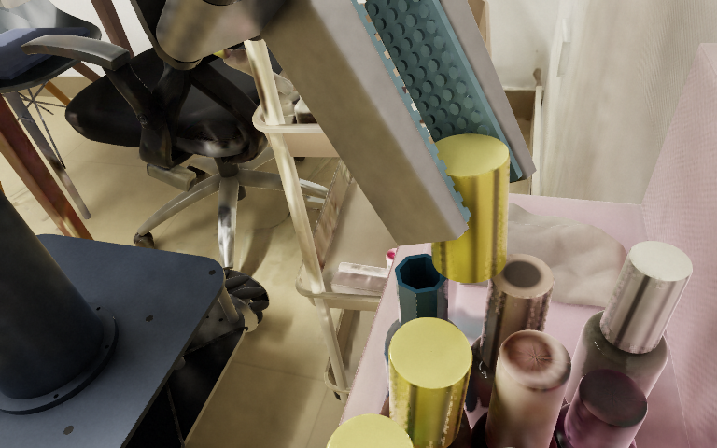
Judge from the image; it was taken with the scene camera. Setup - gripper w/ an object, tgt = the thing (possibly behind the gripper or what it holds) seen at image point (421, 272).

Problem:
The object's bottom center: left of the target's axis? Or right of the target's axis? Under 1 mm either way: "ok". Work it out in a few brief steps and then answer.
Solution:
Bottom at [468, 258], target at [421, 272]
Gap along the axis ≈ 5.8 mm
Pushed straight on, it lands at [467, 271]
Its miss has a component of 46.7 px right
Scale that way ≈ 3.4 px/mm
Offset = 46.7 / 3.4 = 13.7 mm
Final answer: Right
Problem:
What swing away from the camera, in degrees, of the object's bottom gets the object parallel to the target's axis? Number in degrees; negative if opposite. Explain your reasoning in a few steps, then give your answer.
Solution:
Bottom at [468, 258]
30 mm back along its center line: [466, 170]
If it were straight, that would be at [473, 174]
The difference has a component of 4.5 px away from the camera
At about 2.39 px/mm, that's 4.5 / 2.39 = 1.9 mm
Its rear end leans asin(1.9 / 30) = 4° that way, so its bottom points towards the camera
Final answer: 4
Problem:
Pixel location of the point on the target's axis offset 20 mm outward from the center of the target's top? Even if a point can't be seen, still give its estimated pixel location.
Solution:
[419, 223]
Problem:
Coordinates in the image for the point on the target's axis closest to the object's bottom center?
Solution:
[420, 259]
